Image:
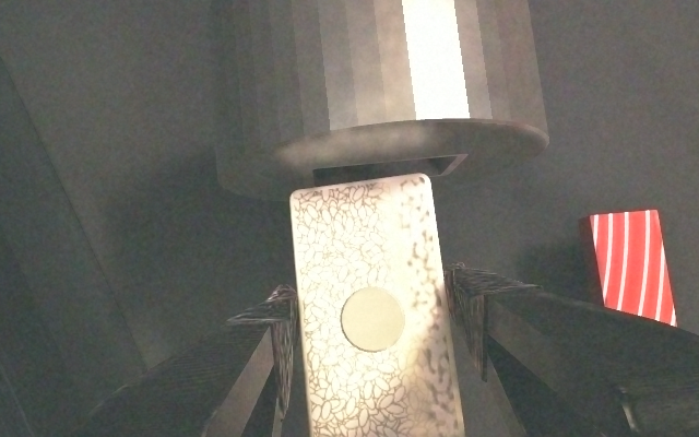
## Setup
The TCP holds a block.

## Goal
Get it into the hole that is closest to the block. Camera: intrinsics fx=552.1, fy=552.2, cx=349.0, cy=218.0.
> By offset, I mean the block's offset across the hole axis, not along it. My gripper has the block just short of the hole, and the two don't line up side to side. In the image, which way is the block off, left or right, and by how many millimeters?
Left, 6.1 mm
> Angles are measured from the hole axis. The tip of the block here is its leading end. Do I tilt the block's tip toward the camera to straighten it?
Yes.
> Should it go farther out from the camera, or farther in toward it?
Farther out from the camera, 5.5 mm.
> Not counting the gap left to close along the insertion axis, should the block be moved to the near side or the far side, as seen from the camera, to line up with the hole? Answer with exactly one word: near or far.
far
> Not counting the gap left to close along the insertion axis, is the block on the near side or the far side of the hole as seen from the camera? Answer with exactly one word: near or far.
near
